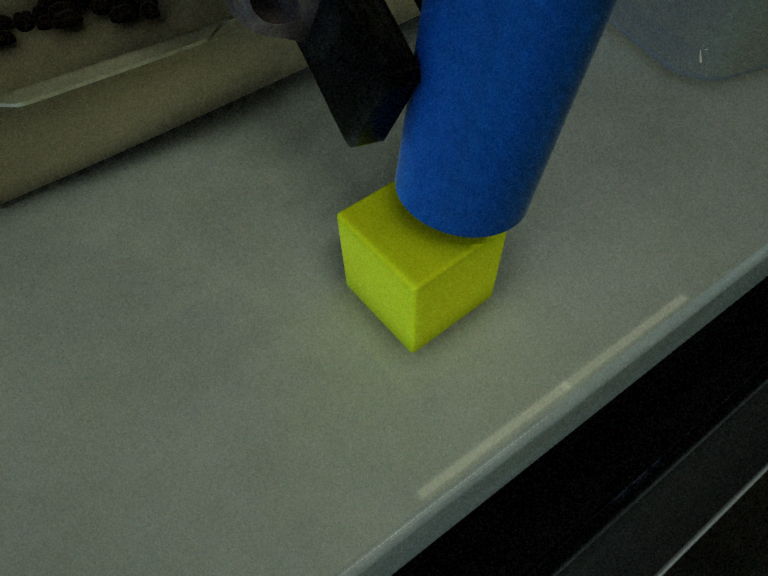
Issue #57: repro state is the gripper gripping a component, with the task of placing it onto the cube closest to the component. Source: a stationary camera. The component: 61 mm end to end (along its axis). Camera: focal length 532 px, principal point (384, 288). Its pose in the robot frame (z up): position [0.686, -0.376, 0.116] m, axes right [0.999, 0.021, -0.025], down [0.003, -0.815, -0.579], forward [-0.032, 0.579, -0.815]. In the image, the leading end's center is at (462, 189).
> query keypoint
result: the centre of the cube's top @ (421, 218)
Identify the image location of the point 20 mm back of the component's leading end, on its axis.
(483, 110)

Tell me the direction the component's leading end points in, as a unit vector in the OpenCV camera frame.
[-0.09, 0.62, 0.78]

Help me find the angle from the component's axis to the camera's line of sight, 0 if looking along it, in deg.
51

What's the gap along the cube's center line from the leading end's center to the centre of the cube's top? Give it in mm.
5 mm

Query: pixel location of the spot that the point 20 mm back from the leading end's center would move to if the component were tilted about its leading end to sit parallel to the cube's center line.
(472, 113)

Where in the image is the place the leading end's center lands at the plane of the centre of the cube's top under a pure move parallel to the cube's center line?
(460, 205)

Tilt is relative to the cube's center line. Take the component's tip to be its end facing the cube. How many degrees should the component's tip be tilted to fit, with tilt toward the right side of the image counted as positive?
6°

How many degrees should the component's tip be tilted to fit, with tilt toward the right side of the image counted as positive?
6°

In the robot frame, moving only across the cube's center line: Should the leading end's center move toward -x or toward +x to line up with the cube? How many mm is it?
9 mm -x

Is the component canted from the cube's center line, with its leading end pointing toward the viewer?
yes

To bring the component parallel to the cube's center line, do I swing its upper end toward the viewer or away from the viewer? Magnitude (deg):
4° toward

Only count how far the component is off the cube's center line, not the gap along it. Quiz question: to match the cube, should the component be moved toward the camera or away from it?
Toward it

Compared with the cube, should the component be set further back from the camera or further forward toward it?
Further forward

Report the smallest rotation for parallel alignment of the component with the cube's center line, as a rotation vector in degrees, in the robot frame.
[3, -6, 0]

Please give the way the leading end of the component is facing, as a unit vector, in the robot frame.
[-0.11, -0.06, -0.99]

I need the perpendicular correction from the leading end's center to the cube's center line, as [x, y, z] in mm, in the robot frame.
[-8.9, -3.9, 0.0]

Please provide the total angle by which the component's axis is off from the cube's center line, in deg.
7
